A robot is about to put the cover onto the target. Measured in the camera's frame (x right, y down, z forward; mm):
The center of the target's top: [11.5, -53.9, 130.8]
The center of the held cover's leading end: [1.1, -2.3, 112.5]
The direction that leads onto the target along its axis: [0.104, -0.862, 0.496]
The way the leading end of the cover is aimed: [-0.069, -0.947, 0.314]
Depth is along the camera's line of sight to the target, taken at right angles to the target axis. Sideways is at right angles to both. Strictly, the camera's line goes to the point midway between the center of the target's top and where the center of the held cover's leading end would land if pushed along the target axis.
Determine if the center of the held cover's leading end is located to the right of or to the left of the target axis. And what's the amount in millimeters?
left, 4 mm

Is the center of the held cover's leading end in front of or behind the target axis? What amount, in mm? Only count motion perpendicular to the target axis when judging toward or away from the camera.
behind, 10 mm

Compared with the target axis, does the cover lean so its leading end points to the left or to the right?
left

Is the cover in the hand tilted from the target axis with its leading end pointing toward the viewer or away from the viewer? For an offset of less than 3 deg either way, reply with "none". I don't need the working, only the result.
toward
